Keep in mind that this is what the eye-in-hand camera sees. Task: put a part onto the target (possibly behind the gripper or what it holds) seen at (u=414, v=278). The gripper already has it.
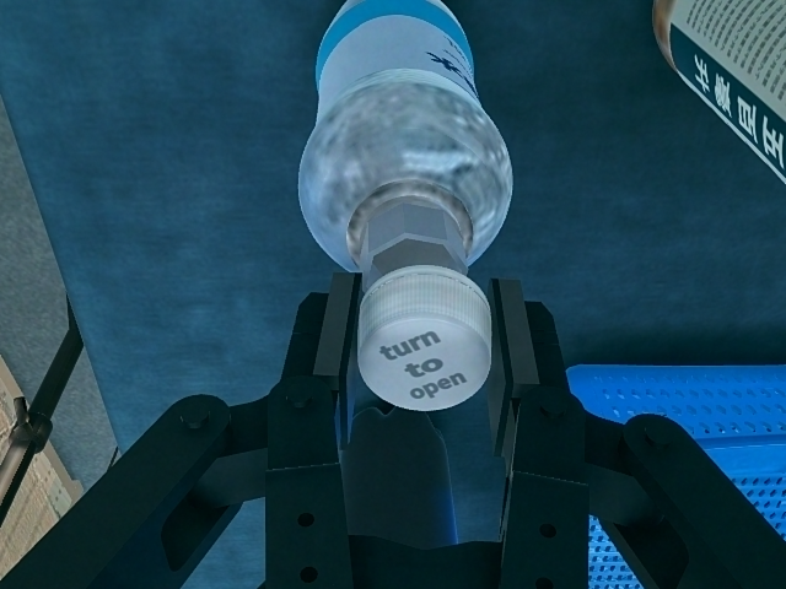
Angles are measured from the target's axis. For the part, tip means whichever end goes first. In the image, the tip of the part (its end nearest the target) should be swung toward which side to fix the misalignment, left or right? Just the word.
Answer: left

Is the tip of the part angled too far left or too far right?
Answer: Too far right

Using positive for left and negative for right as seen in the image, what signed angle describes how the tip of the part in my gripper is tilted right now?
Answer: -4°

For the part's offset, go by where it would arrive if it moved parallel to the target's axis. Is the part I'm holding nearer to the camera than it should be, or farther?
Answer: It's farther than it should be.

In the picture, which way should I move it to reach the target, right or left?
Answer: left

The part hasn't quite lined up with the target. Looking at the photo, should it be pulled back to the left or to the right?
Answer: It should be pulled back to the left.
